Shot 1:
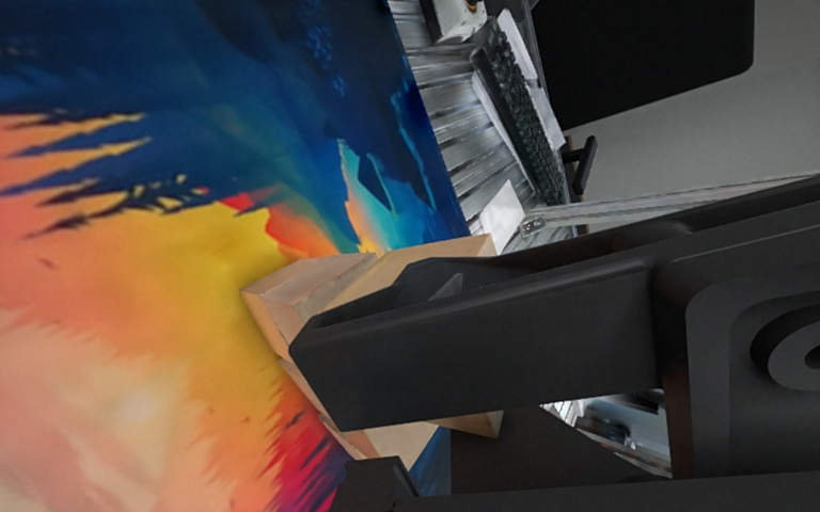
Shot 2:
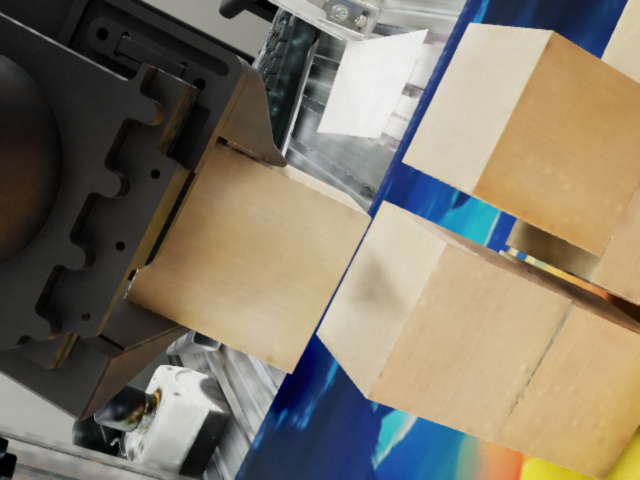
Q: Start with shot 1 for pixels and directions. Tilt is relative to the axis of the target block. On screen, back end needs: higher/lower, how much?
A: Lower, 10°
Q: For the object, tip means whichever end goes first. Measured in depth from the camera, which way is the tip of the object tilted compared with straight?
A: Toward the camera
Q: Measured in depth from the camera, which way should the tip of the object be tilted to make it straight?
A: Away from the camera
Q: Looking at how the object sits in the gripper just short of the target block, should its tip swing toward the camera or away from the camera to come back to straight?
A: Its tip should swing 10° away from the camera.
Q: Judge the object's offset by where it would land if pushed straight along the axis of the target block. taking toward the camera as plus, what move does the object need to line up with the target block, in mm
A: -2.4 mm
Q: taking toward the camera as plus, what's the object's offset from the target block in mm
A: +2.4 mm
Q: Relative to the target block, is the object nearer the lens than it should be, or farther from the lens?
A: Nearer
